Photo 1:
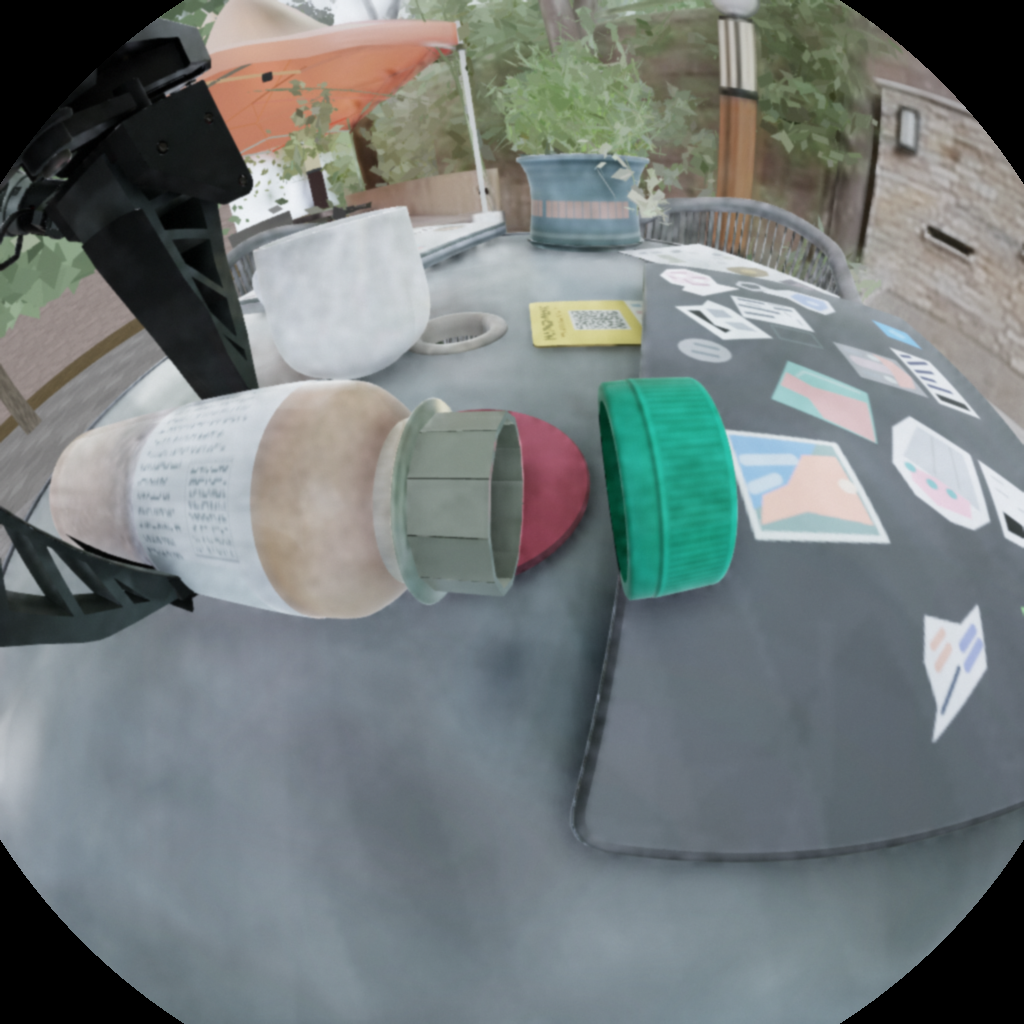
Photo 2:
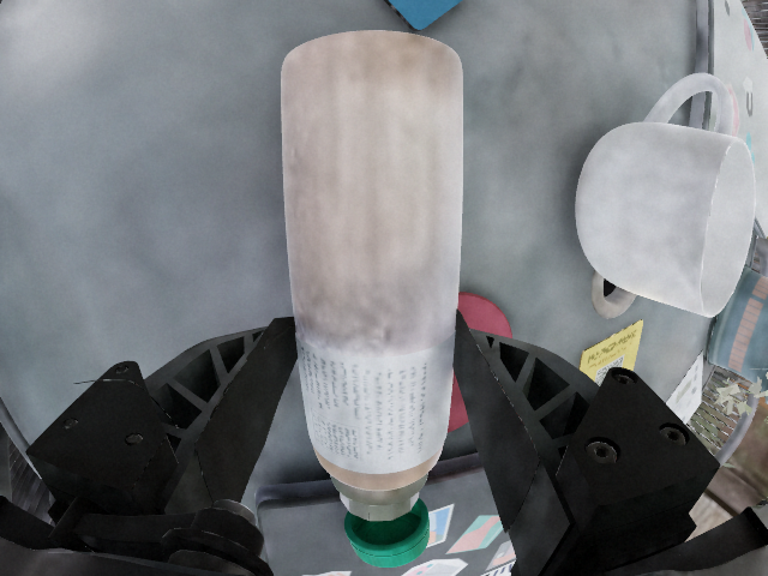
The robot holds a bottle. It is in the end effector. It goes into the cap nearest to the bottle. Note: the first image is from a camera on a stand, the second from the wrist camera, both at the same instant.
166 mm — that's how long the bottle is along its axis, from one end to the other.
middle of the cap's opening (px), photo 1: (613, 491)
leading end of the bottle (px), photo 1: (509, 503)
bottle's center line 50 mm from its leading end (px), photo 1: (298, 498)
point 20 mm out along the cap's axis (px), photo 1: (508, 505)
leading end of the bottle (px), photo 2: (379, 491)
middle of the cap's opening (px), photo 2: (385, 517)
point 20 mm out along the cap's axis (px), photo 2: (378, 490)
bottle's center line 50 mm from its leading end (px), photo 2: (376, 403)
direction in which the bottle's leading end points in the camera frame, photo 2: [0.01, 0.95, 0.31]
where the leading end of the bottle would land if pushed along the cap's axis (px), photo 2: (386, 518)
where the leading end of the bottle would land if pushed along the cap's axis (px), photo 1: (613, 489)

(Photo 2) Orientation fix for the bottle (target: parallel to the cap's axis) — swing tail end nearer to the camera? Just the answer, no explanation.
no

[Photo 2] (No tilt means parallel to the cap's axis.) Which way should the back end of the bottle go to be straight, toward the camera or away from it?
Away from the camera, by 5°.

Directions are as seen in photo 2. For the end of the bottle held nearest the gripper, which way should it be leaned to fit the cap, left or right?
left

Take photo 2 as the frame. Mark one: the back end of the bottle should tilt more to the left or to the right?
left

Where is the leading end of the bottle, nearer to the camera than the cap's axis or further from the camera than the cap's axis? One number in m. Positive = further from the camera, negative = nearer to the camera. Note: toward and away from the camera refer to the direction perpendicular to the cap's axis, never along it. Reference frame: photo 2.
-0.0003

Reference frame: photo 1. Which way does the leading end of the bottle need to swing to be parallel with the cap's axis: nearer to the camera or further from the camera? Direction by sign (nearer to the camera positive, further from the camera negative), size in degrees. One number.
-1

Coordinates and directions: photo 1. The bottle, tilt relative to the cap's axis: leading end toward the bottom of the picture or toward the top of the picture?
down

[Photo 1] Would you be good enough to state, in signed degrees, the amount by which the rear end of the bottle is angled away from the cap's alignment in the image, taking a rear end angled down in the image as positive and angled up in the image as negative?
-9°
